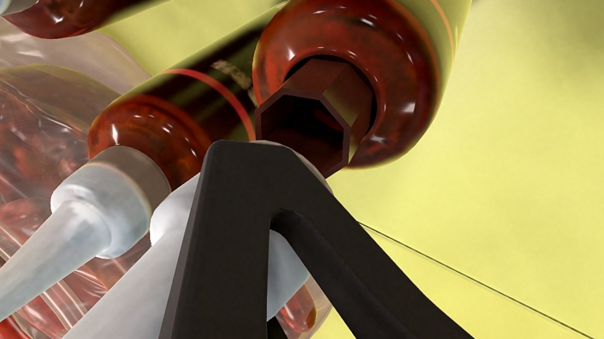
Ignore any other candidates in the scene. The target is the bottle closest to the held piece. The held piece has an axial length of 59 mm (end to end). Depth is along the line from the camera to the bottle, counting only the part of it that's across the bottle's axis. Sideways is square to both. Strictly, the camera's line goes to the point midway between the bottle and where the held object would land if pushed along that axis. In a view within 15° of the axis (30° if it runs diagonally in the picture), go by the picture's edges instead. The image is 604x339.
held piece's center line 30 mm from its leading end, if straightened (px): (199, 317)
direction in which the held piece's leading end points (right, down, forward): [0.51, -0.41, 0.76]
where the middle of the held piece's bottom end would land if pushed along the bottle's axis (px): (301, 171)
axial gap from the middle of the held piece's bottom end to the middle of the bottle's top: 13 mm
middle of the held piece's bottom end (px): (278, 204)
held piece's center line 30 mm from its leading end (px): (169, 301)
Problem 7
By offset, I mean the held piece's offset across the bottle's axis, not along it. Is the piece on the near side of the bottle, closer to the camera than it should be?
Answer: No
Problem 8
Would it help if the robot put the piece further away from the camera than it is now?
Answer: No
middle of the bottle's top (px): (300, 137)
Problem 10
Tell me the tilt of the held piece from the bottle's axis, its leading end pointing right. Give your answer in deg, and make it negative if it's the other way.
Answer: 10
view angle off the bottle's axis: 34°
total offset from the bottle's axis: 8 mm
